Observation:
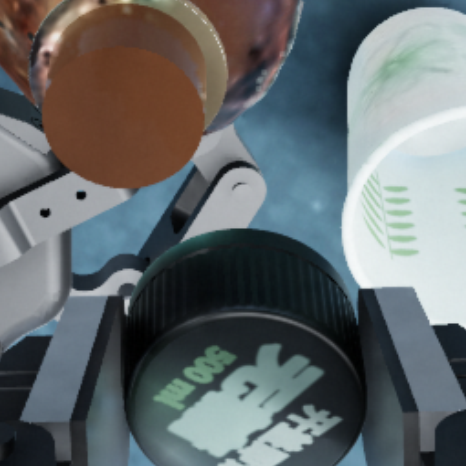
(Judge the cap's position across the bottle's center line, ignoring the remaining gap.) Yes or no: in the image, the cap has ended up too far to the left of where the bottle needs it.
No

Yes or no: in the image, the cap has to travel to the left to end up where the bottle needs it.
Yes

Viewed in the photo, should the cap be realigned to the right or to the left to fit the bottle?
Left

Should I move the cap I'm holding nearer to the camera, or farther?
I should move it nearer.

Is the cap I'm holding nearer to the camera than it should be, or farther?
It's farther than it should be.
